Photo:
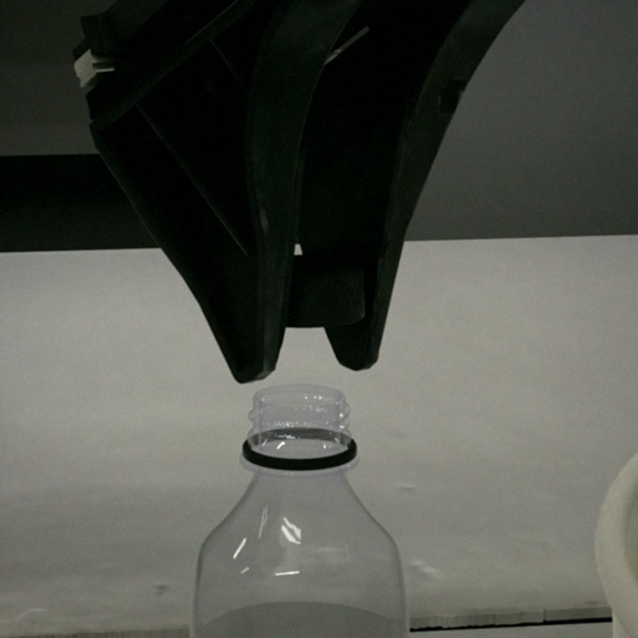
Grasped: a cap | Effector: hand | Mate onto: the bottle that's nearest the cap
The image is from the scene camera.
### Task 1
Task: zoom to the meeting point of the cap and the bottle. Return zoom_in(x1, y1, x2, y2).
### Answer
zoom_in(220, 240, 430, 450)
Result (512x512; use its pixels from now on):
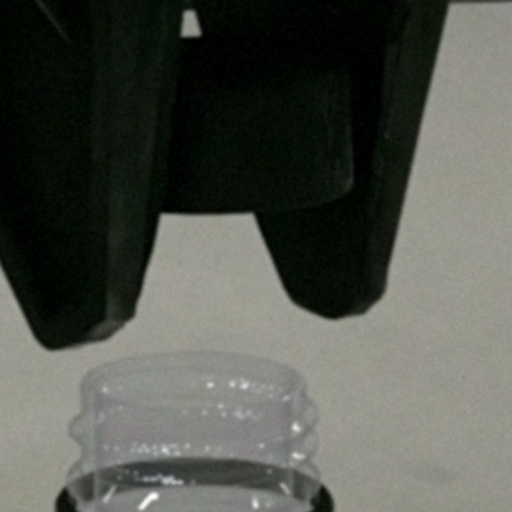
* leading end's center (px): (213, 186)
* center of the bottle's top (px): (193, 380)
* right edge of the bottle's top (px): (307, 380)
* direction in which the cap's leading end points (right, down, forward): [0.01, 0.98, 0.21]
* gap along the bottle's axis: 23 mm
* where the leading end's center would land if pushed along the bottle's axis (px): (213, 388)

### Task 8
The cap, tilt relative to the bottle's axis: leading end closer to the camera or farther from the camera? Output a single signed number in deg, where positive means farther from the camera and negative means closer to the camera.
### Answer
-2

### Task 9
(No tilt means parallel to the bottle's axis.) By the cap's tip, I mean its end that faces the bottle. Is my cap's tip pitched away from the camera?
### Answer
No.

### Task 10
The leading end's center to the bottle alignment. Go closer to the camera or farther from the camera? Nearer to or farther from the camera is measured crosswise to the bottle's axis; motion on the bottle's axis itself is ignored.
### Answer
farther

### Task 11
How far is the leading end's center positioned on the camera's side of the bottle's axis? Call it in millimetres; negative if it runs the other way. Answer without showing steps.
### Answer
3

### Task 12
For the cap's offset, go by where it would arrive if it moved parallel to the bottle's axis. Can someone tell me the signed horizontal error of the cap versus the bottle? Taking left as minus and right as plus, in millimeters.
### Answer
+2 mm

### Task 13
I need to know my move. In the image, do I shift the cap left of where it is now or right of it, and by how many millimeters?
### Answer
Left of it, 2 mm
